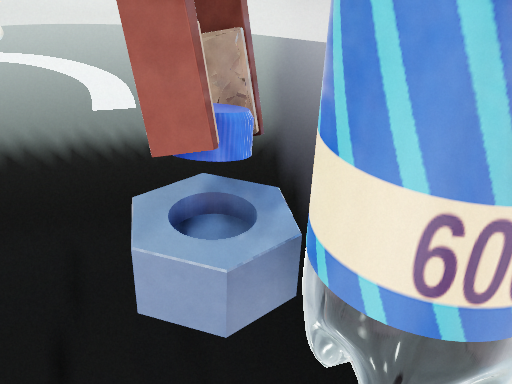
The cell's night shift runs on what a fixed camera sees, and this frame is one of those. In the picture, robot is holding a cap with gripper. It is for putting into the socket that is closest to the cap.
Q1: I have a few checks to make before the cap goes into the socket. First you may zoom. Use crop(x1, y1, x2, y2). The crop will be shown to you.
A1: crop(140, 110, 340, 310)
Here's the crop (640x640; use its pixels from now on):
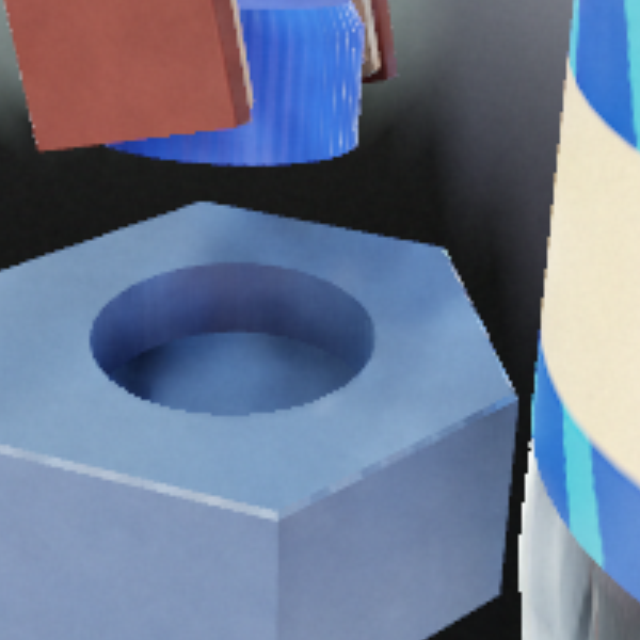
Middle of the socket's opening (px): (233, 333)
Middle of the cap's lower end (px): (221, 134)
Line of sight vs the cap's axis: 78°
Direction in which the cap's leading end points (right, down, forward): [-0.07, 0.96, 0.27]
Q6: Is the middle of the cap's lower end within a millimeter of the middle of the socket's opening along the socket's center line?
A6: No
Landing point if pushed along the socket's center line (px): (223, 263)
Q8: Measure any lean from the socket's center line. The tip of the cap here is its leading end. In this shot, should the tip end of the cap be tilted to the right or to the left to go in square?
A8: It should be tilted to the right.
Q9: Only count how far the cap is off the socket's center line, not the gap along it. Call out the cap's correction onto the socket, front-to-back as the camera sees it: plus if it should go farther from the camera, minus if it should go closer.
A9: -15 mm
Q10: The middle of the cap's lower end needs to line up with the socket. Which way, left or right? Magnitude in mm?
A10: Right, 1 mm
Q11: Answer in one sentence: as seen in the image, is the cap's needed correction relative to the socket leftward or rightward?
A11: Its needed correction is rightward.
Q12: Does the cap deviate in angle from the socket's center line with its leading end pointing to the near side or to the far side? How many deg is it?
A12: Near side, 14°
